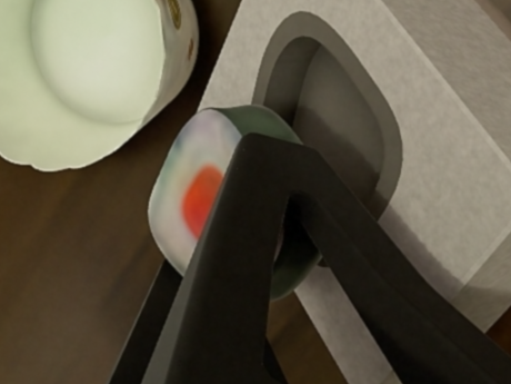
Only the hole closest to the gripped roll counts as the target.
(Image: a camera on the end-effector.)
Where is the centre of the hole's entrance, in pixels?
[312, 142]
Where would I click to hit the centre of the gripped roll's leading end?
[266, 204]
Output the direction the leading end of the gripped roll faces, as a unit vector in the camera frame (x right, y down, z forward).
[0.75, -0.12, 0.65]
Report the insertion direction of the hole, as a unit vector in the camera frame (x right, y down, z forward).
[0.84, -0.15, 0.52]
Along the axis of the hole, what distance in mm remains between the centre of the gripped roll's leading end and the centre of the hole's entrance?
13.9 mm
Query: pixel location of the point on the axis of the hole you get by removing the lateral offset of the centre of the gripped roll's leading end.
[254, 151]
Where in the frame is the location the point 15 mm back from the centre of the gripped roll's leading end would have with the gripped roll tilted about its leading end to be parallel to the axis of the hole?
[198, 216]
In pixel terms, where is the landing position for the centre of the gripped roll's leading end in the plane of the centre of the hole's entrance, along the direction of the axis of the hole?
[324, 193]
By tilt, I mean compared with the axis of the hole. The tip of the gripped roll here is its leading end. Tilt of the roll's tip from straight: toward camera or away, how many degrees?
Away, 9°
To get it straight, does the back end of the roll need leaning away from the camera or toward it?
Away from the camera
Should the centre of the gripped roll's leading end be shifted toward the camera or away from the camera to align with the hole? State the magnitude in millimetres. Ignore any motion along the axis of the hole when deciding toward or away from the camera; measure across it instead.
Away, 1.1 mm
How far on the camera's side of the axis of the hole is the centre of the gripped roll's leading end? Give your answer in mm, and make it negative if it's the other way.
1.1
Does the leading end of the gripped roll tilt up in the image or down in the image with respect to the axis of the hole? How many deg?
Down, 1°
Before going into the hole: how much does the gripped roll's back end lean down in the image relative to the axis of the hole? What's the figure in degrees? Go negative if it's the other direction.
-1
